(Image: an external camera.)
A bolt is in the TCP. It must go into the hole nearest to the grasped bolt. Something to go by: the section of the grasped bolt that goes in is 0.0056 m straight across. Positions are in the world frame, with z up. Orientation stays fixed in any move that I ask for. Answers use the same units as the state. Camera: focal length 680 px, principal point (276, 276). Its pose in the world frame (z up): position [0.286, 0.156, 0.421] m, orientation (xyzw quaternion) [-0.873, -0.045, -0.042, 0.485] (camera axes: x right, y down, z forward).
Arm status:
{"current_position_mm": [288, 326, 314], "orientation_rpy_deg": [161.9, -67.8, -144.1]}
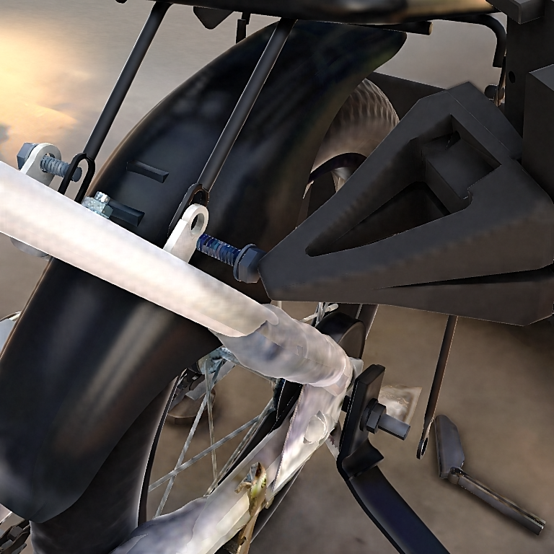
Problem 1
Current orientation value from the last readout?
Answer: [161.9, -67.8, -144.1]
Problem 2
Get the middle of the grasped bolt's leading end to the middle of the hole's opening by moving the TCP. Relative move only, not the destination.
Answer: [-3, 8, 2]
